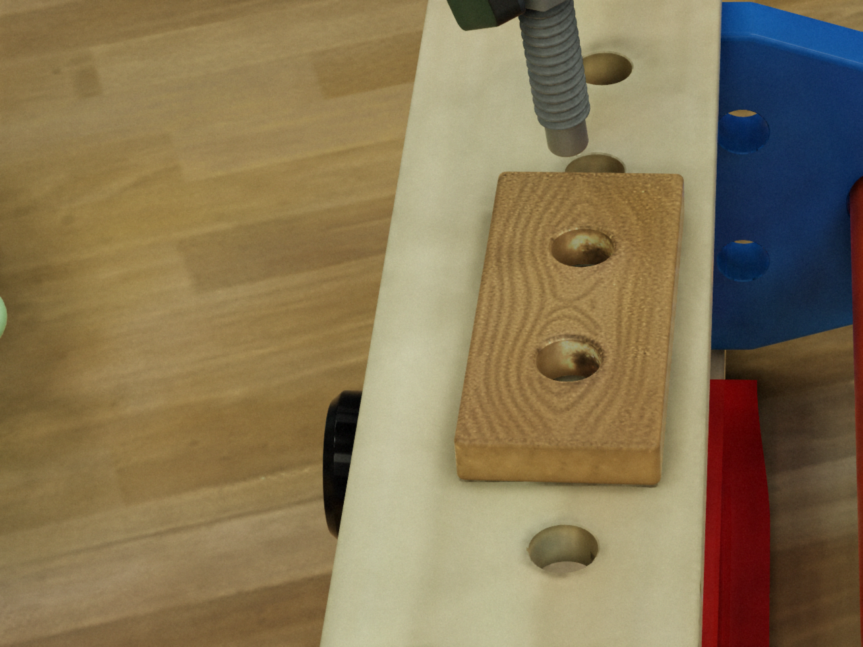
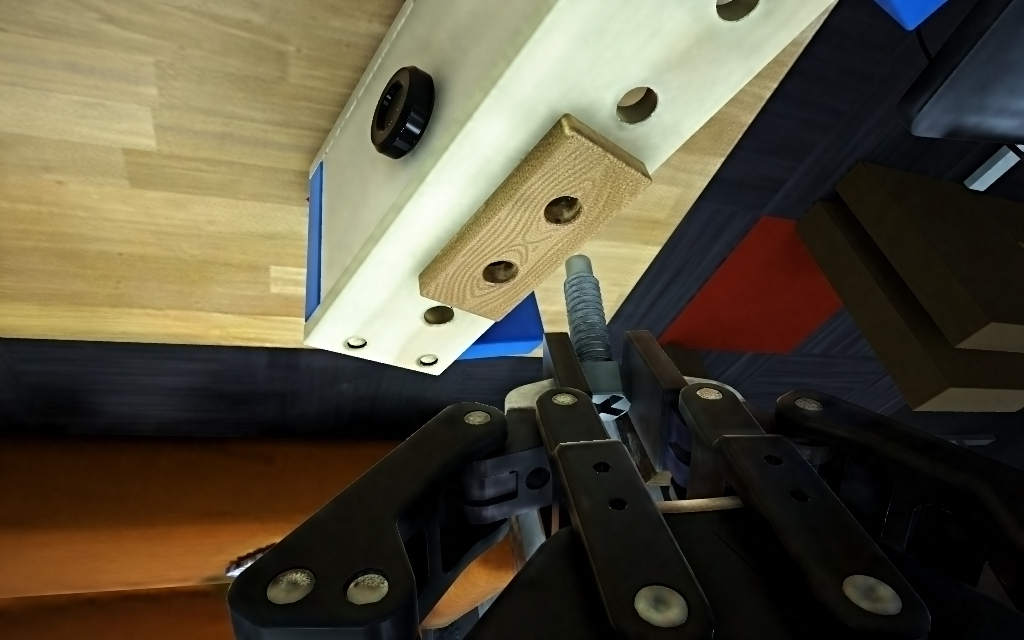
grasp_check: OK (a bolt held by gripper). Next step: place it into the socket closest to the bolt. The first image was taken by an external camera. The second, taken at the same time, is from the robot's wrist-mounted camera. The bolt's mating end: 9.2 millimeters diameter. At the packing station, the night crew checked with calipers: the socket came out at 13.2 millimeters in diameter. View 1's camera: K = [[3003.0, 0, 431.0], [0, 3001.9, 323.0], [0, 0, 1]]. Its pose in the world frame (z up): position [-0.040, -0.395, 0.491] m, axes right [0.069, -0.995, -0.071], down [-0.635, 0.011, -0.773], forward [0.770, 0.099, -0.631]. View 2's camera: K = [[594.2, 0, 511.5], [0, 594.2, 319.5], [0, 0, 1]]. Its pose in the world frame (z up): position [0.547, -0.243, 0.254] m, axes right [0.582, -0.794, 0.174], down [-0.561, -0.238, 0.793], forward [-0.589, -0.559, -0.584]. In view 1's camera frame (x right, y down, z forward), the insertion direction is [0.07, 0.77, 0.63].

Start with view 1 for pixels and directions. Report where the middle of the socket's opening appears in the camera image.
(582, 246)

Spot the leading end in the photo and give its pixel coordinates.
(568, 144)

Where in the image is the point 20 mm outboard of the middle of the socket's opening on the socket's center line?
(578, 169)

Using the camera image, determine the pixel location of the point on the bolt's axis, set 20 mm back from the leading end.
(555, 69)

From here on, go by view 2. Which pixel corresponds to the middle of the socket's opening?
(562, 211)

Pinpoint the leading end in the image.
(577, 262)

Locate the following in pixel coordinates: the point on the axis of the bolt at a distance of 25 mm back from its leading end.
(587, 326)

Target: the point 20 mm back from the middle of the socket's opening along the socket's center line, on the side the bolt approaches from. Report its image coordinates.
(576, 252)

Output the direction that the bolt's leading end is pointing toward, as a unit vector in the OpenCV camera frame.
[-0.06, -0.82, 0.57]

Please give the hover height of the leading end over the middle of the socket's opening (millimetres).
25.7

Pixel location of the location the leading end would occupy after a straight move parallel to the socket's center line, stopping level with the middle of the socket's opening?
(560, 207)

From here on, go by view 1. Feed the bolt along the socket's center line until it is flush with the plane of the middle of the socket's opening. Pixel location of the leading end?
(573, 244)

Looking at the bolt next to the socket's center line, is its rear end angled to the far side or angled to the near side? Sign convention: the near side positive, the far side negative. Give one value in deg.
5

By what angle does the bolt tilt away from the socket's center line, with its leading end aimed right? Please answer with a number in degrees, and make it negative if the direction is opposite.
5

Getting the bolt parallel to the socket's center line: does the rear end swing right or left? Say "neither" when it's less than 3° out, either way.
right

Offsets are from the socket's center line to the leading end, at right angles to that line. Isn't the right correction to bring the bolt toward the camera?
Yes

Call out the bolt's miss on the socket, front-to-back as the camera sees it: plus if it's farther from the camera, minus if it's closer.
+0.9 mm
